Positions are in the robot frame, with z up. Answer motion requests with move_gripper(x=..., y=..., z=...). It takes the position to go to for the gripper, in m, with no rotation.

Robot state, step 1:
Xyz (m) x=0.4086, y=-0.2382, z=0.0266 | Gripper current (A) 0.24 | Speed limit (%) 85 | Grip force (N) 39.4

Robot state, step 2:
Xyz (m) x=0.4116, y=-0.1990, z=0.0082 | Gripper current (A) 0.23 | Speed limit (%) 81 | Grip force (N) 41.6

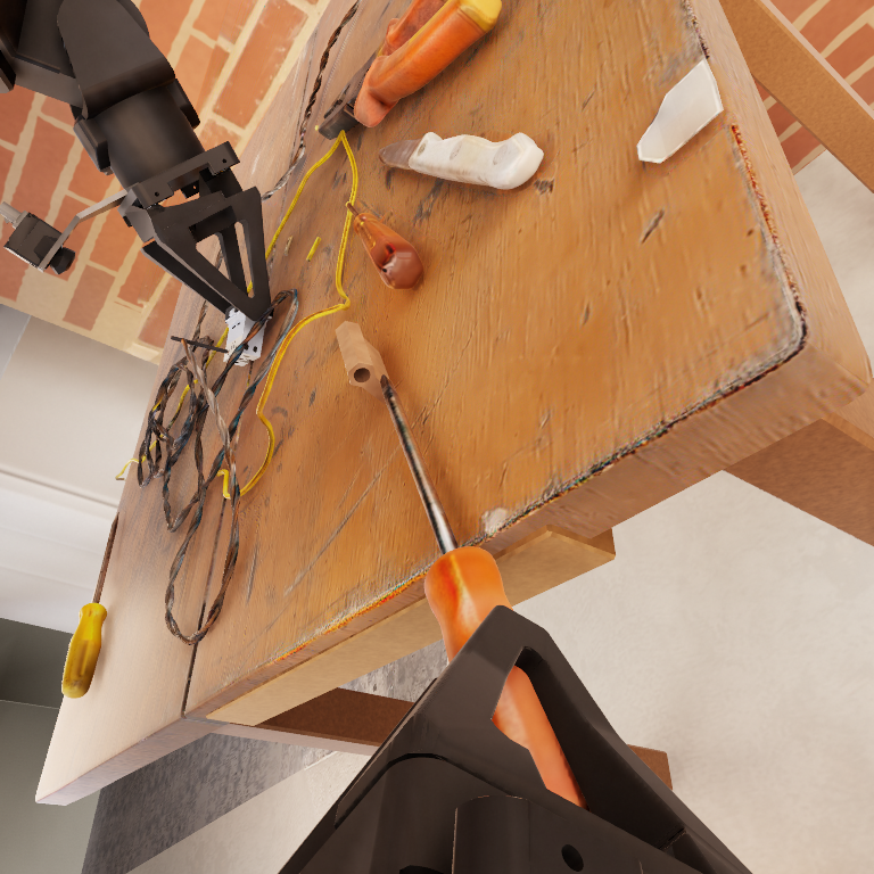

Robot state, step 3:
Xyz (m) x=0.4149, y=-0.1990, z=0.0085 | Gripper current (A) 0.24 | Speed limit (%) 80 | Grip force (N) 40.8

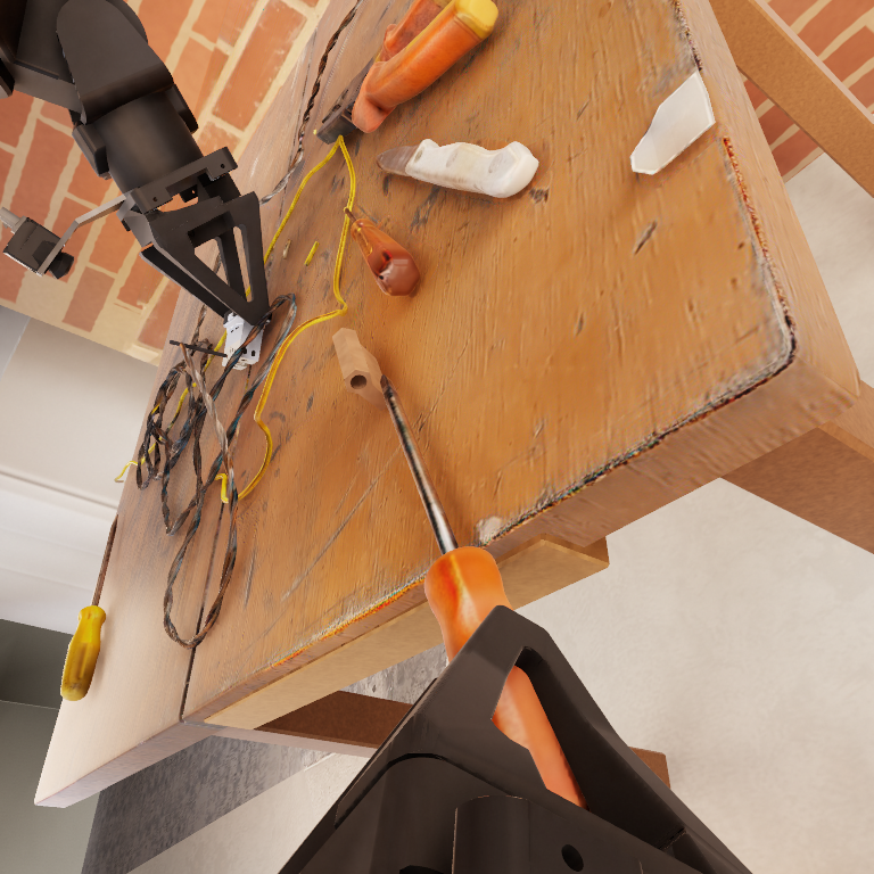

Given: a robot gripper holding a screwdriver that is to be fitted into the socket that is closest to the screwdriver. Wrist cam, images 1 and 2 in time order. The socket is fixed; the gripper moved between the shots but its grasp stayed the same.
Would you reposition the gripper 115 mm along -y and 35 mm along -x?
move_gripper(x=0.3799, y=-0.3140, z=0.0085)

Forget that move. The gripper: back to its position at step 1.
move_gripper(x=0.4086, y=-0.2382, z=0.0266)
